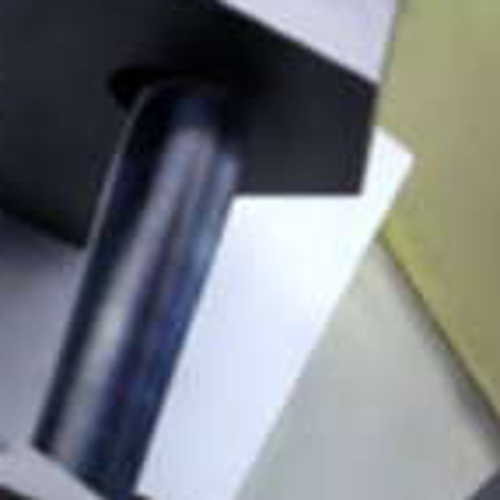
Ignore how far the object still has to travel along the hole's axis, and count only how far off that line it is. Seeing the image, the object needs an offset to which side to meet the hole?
The left
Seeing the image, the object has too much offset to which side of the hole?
The right
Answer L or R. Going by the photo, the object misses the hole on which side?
R
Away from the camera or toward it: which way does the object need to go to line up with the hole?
away
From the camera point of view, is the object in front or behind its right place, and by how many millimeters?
In front, 4.2 mm
